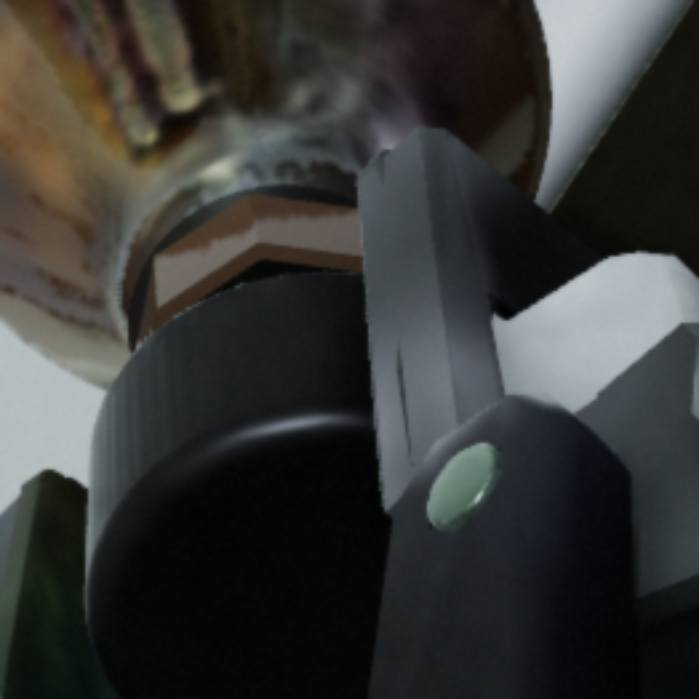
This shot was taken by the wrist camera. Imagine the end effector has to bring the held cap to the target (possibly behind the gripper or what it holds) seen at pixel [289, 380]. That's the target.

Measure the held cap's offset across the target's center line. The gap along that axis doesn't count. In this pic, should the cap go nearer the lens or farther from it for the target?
Farther

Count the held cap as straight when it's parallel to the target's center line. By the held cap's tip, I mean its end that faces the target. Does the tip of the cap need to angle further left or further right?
Further left

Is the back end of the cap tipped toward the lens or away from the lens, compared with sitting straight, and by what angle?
Away from the lens, 7°

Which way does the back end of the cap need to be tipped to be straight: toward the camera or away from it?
The back end needs to be tipped toward the camera.

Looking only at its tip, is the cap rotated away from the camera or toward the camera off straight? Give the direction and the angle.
Toward the camera, 7°
